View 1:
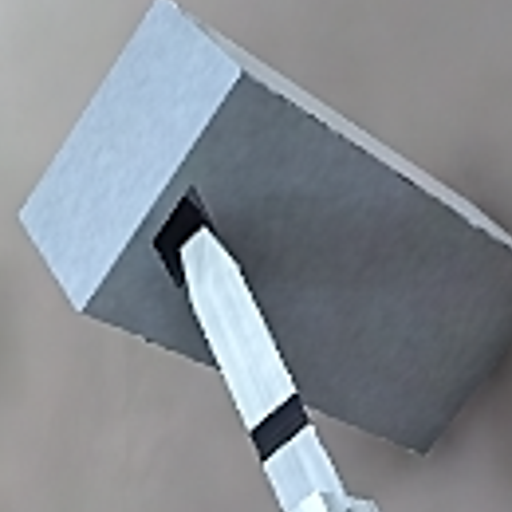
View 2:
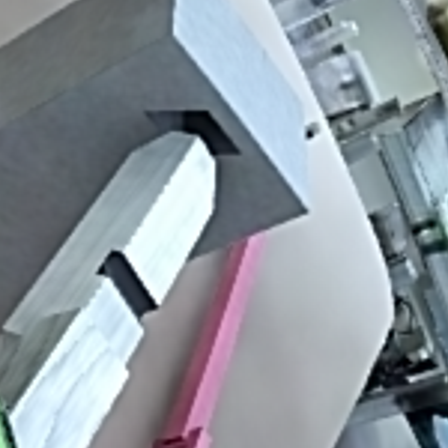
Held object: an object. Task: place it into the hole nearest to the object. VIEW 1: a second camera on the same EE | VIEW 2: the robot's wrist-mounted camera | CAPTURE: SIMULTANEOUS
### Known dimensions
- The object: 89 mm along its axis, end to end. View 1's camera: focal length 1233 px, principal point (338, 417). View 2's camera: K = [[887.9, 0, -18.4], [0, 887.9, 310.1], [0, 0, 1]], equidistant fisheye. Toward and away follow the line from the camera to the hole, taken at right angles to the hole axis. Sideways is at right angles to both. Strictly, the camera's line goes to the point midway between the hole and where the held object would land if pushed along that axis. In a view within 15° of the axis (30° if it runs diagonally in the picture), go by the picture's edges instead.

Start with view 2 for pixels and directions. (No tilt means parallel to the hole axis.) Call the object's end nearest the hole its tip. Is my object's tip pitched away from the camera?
Yes.
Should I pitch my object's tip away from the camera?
No.
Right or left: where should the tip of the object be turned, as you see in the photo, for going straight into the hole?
left
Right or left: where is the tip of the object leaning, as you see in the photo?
right
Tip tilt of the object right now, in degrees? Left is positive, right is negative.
-16°
